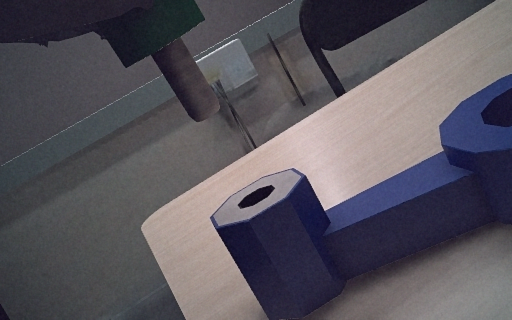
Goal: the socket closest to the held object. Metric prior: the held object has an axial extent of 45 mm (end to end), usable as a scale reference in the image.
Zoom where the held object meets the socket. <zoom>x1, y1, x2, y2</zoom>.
<zoom>90, 0, 360, 270</zoom>
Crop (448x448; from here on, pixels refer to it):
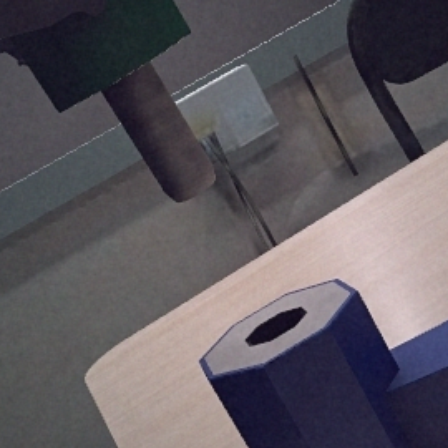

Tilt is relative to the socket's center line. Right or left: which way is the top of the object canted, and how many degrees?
Left, 2 degrees

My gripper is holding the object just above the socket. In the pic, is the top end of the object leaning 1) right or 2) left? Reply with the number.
2

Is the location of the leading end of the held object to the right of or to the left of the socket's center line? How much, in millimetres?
left, 1 mm

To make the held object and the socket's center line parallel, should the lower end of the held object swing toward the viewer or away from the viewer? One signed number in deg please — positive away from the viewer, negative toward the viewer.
-4

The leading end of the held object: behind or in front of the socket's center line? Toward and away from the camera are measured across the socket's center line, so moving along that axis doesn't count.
behind

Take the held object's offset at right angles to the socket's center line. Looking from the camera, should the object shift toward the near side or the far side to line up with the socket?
Near side
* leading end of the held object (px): x=196, y=190
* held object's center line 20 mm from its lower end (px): x=144, y=107
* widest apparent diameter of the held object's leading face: 51 px
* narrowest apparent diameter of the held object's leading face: 10 px
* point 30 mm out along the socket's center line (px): x=207, y=204
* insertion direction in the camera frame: [0.47, 0.85, 0.24]
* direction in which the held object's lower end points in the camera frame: [0.49, 0.81, 0.31]
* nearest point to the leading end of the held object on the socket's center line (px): x=199, y=191
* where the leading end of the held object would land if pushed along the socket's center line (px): x=270, y=323
